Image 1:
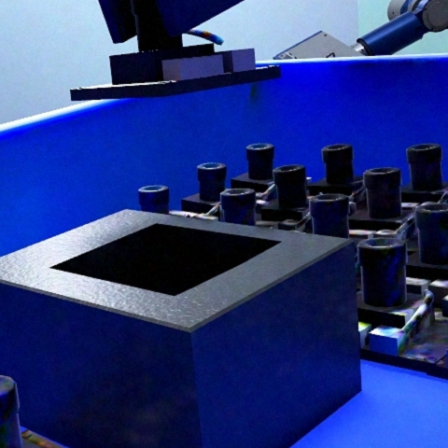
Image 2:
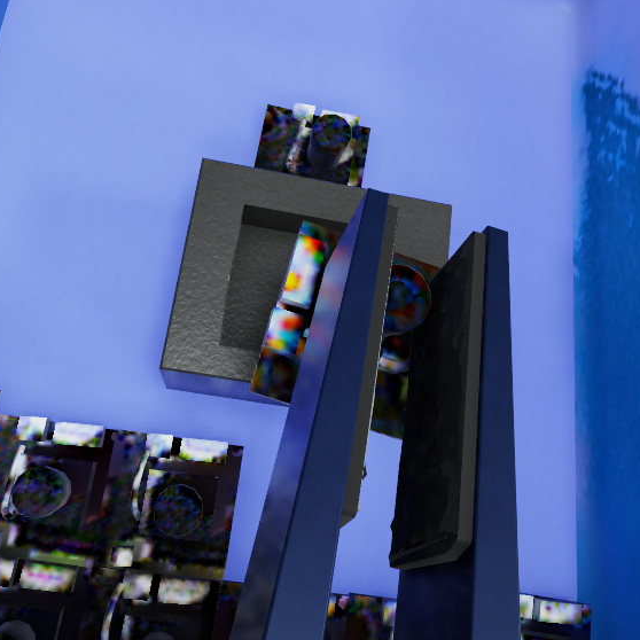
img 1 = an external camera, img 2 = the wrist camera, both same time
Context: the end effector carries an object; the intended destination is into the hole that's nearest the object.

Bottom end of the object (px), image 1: (173,89)
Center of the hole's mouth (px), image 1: (165,255)
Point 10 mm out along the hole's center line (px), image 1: (161,215)
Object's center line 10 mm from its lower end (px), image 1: (169,50)
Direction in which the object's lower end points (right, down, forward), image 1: [0.12, 0.98, 0.16]
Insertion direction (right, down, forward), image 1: [0.13, 0.96, 0.23]
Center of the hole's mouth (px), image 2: (304,284)
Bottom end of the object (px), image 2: (359,332)
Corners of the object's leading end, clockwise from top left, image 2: (301,224), (460,279), (419,446), (247,391)
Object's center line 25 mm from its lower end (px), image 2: (395,312)
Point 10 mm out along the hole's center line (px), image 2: (309,274)
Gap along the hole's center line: 37 mm
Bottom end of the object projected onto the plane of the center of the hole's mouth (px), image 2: (328,362)
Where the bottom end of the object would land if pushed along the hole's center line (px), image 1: (187,227)
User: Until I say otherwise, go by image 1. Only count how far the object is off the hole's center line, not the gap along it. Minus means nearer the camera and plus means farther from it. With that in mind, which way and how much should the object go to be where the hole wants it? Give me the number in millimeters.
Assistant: -21 mm
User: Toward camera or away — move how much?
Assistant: 21 mm toward the camera.
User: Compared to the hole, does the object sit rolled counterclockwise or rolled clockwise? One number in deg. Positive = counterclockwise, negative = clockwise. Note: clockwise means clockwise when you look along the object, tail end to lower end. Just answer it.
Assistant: -8
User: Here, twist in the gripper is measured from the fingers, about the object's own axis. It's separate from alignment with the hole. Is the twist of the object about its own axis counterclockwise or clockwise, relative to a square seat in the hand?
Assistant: Clockwise
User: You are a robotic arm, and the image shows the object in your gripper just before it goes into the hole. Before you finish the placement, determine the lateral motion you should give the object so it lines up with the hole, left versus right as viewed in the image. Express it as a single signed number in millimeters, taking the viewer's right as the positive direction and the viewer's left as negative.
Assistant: -6 mm
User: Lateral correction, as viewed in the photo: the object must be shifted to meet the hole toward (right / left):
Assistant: Left
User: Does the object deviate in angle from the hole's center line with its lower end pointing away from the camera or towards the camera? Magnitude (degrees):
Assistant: Towards, 4°
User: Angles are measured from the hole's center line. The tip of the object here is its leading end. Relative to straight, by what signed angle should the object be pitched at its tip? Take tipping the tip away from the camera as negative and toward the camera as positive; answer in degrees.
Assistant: -4°
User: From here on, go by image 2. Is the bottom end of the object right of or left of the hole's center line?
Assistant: Right
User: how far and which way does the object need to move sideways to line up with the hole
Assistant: 7 mm left
